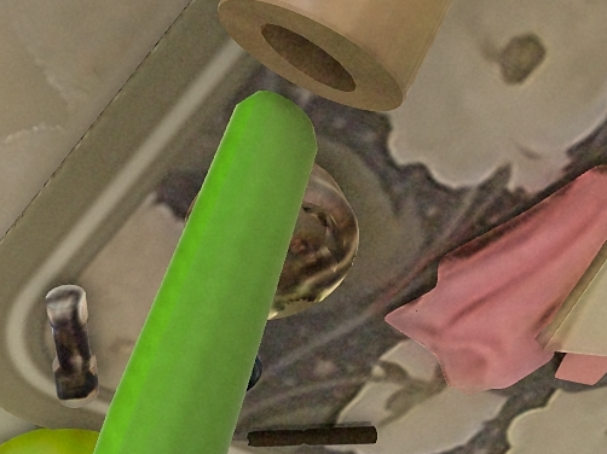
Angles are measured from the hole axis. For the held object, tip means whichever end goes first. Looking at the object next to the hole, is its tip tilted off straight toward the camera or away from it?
Its tip is tilted off away from the camera.
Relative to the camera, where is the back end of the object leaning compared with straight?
Toward the camera
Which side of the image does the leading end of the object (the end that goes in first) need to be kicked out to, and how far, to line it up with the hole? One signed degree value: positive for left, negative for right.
-6.8°
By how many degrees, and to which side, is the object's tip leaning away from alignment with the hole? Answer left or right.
6.8 degrees, left
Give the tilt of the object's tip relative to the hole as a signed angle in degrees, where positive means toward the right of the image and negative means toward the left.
-6.8°
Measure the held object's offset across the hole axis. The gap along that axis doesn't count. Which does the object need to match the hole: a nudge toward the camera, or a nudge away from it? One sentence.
It needs a nudge toward the camera.
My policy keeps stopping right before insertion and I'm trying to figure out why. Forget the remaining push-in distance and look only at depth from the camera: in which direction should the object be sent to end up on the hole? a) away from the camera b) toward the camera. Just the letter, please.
b
